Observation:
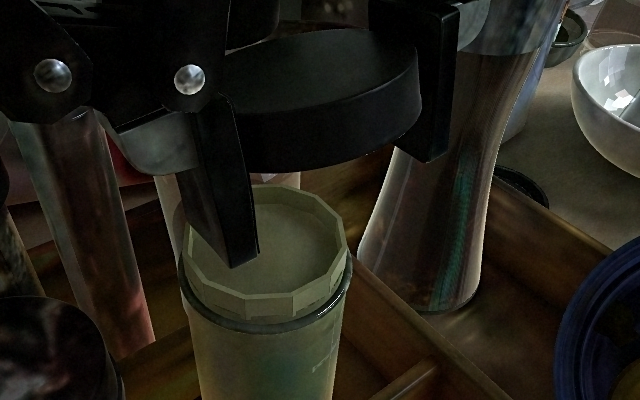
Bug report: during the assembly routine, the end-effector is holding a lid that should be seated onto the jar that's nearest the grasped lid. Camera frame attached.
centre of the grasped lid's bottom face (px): (308, 116)
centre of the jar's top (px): (265, 235)
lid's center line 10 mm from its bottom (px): (300, 73)
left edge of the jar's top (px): (182, 234)
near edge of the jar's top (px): (262, 300)
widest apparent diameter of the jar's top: 164 px
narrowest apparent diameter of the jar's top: 115 px
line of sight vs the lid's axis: 67.1 deg
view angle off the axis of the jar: 45.3 deg
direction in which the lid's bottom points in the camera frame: [0.16, 0.84, 0.52]
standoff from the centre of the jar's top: 37.9 mm
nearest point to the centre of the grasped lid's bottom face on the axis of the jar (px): (263, 113)

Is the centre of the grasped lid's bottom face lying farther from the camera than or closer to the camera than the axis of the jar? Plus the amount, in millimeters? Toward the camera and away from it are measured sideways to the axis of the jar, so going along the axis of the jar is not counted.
closer, 0.7 mm

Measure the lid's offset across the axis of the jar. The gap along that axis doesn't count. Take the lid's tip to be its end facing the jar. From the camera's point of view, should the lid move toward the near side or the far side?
Toward the far side.

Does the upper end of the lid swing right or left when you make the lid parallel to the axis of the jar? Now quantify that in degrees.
right, 12.1 deg

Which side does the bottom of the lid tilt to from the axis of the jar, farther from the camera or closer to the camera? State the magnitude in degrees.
closer, 9.4 deg
